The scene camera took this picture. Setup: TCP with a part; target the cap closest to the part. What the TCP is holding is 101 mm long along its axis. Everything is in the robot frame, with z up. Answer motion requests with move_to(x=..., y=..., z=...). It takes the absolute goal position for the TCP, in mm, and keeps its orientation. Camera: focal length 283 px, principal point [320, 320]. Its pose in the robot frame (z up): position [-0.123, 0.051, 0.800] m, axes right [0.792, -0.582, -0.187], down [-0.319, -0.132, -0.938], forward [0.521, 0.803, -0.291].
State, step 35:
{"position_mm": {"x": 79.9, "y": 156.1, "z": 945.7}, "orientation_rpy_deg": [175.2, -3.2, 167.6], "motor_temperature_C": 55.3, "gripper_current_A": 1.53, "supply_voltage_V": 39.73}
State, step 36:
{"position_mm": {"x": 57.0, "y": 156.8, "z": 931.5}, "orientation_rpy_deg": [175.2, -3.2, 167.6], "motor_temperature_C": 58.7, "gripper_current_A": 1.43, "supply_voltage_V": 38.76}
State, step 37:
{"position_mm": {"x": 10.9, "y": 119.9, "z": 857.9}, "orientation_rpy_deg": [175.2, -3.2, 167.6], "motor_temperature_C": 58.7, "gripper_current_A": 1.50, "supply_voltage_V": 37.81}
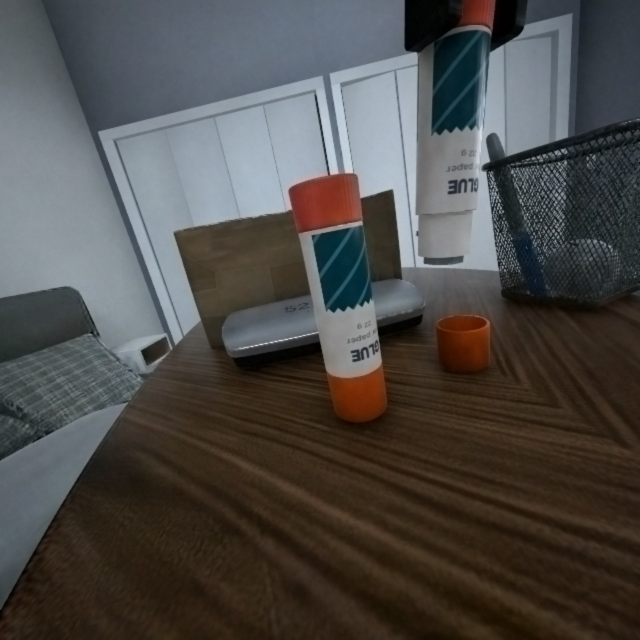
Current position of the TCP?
{"x": 10.9, "y": 119.9, "z": 857.9}
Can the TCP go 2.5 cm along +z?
move_to(x=10.9, y=119.9, z=882.9)
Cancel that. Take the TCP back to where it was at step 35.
move_to(x=79.9, y=156.1, z=945.7)
